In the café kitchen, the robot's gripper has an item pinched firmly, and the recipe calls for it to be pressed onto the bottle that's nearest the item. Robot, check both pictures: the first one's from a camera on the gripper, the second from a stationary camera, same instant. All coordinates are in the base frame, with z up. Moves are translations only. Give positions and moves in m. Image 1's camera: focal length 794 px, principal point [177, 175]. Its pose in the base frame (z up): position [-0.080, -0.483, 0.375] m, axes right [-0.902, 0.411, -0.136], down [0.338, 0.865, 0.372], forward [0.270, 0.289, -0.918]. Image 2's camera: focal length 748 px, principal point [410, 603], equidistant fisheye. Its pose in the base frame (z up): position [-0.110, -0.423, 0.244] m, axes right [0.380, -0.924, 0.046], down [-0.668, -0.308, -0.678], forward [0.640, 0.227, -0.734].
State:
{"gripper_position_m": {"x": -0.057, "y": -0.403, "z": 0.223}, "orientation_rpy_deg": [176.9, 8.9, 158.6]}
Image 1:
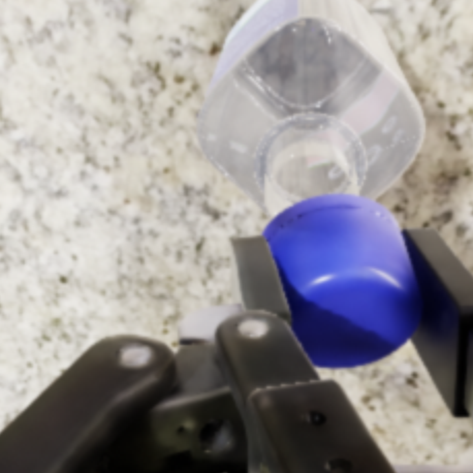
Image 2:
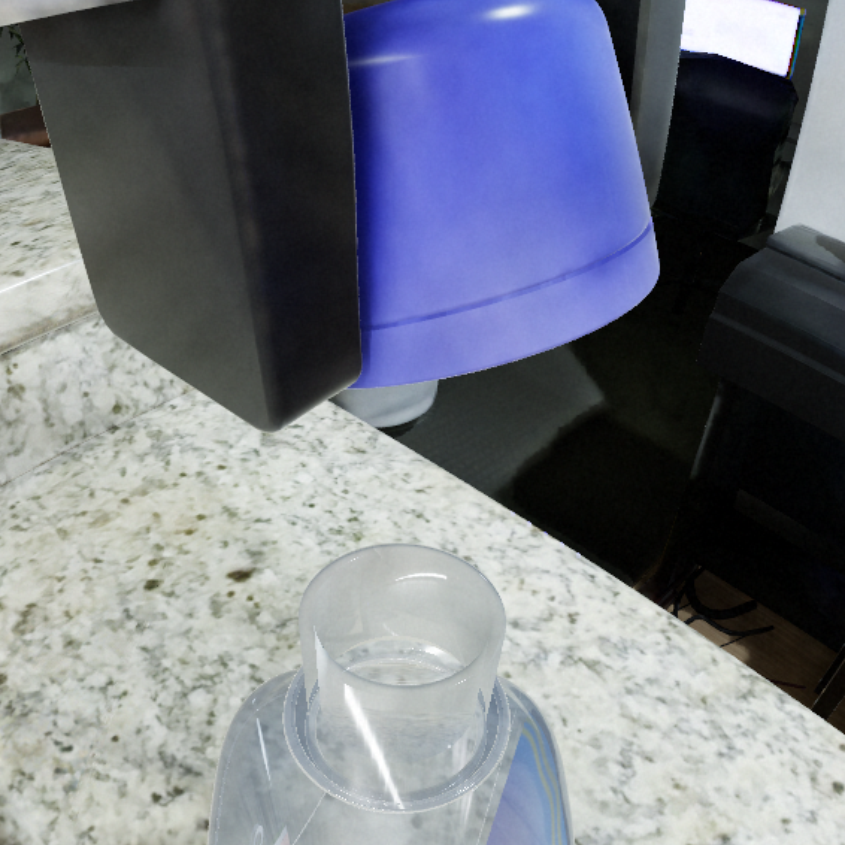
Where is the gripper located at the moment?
{"x": -0.057, "y": -0.403, "z": 0.223}
